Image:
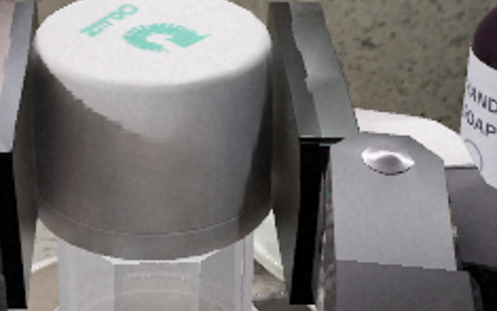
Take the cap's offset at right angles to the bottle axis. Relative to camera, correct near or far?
Near
